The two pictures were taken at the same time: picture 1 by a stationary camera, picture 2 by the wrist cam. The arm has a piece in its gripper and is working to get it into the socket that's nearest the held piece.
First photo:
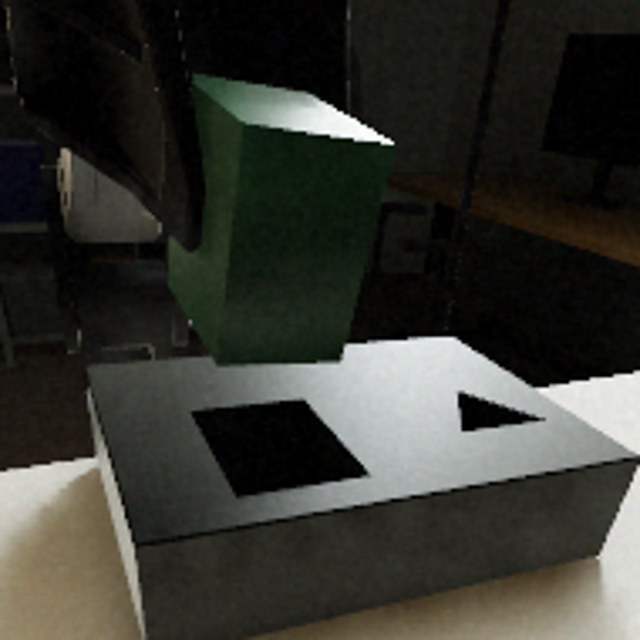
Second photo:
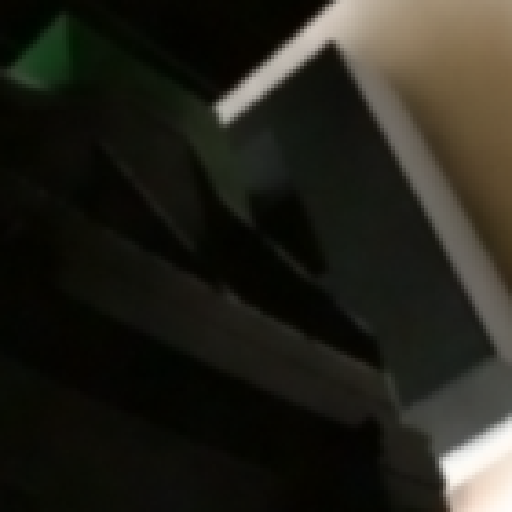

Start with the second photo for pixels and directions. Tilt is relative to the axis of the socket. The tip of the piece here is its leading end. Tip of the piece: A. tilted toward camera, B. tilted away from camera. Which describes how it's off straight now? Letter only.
A
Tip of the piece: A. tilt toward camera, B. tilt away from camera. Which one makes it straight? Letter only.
B
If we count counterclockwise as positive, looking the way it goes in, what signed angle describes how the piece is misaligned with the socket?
3°
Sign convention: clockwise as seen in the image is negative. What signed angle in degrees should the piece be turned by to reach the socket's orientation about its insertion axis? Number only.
-3
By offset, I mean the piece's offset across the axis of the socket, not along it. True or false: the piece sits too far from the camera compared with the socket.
False
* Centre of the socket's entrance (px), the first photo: (274, 441)
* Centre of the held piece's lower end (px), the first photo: (250, 321)
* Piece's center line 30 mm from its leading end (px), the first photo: (272, 163)
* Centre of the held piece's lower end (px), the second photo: (188, 215)
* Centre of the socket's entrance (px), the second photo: (241, 233)
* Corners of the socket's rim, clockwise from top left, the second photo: (168, 202), (270, 126), (328, 269), (208, 346)
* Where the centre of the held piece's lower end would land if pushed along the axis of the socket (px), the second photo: (265, 257)
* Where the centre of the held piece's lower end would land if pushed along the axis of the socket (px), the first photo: (249, 426)
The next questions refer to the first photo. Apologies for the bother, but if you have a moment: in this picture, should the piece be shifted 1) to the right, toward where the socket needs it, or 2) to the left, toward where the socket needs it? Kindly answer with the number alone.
1
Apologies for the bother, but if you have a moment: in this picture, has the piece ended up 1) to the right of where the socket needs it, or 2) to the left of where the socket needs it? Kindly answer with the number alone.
2
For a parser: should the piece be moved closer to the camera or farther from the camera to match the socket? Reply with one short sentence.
It should be moved closer to the camera.
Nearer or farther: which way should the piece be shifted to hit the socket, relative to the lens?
Nearer
